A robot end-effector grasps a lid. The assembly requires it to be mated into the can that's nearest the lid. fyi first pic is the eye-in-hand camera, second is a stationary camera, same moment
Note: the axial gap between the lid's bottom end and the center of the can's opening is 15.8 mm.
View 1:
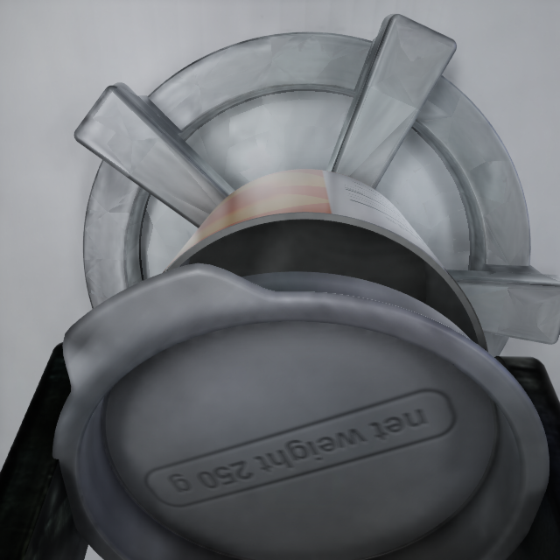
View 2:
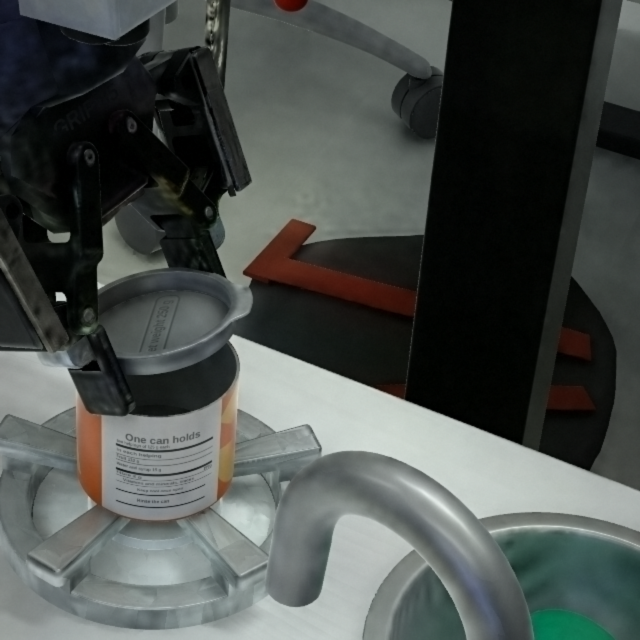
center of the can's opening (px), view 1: (303, 391)
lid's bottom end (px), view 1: (297, 445)
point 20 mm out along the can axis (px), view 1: (303, 461)
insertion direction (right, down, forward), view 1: [0.04, -0.31, 0.95]
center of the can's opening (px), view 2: (157, 364)
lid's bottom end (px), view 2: (159, 331)
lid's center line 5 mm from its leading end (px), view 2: (157, 320)
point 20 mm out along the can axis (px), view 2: (158, 324)
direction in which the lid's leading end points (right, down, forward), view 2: [0.13, 0.85, 0.52]
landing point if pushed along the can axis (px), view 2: (158, 363)
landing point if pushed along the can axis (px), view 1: (298, 392)

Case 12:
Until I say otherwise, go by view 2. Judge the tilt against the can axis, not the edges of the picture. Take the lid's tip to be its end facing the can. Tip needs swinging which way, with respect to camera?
Away from the camera.

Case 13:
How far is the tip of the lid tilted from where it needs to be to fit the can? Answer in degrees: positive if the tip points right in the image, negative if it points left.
+11°

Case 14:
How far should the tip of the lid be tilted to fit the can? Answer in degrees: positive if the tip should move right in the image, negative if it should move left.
-11°

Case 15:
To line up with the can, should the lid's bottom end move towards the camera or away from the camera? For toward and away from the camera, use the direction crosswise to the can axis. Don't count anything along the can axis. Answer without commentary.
towards

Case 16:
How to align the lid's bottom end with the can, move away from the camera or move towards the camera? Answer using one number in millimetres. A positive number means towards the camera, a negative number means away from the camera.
0.9
